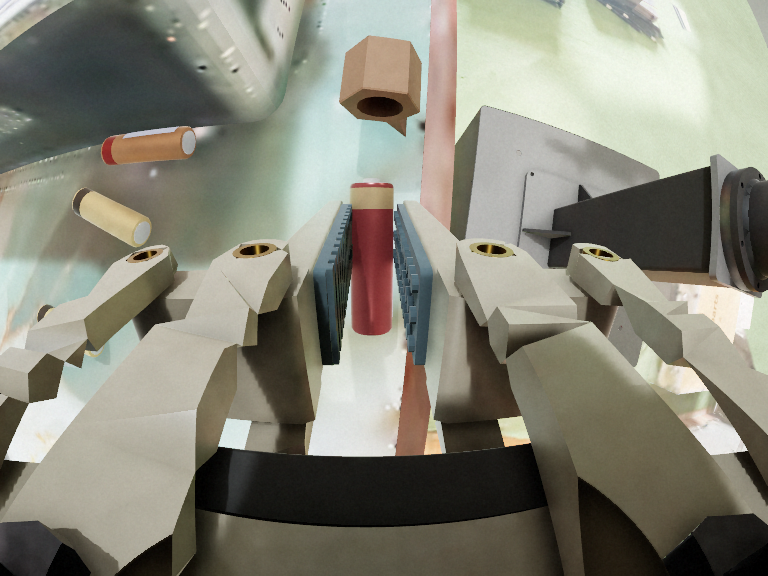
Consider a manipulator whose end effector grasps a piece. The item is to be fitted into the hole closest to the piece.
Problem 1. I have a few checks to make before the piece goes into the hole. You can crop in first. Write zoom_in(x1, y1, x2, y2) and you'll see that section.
zoom_in(190, 60, 500, 370)
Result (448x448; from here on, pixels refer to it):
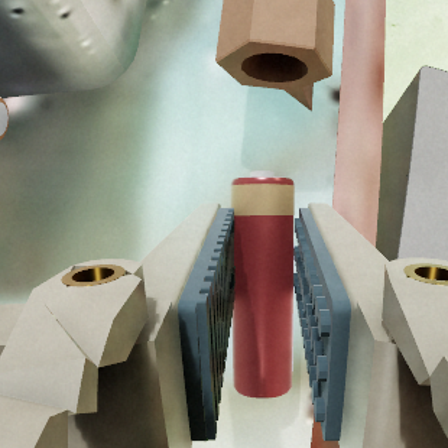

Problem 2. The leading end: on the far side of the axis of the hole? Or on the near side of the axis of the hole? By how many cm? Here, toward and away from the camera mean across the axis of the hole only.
0.4 cm to the far side

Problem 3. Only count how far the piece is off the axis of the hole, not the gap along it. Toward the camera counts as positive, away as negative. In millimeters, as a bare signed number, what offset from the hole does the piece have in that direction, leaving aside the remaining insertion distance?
-4

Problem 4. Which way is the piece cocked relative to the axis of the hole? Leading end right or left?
left

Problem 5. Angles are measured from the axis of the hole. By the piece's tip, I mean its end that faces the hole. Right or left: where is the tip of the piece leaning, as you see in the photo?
left

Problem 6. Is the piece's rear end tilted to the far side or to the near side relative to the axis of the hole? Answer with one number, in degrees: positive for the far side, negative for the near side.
10

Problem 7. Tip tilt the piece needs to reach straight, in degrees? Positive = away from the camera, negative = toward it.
+10°
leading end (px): [262, 171]
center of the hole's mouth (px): [274, 68]
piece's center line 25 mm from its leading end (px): [262, 284]
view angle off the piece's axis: 85°
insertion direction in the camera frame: [0.07, -1.00, -0.06]
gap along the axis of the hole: 2.4 cm
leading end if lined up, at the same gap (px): [266, 167]
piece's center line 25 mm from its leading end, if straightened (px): [254, 285]
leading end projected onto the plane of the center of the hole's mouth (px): [270, 75]
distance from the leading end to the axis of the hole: 0.4 cm
